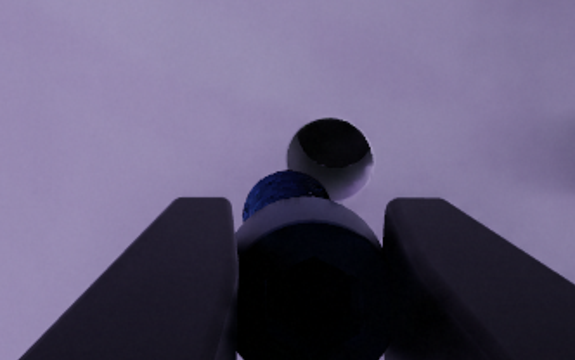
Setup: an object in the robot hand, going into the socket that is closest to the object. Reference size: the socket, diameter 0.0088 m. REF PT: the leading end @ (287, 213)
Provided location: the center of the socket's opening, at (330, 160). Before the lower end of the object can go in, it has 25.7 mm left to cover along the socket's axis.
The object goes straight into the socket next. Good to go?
Not yet. Tilt the object's tail end 8° to the left and 3° toward the bottom of the picture, pivoting on its leading end. Shift the object 2.6 mm to the right and 1.6 mm toward the bottom of the picture. Then push it straight in.
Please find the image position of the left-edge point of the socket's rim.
(287, 158)
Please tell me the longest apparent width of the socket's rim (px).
85 px
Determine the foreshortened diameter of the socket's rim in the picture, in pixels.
81 px
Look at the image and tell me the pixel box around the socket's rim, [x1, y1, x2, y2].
[287, 118, 372, 200]
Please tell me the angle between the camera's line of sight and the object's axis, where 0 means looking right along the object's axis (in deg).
14°
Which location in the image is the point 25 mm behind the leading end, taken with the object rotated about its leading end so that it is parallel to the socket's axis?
(261, 311)
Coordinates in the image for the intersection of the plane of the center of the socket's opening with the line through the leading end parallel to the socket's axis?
(305, 144)
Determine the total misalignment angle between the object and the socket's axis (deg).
8°
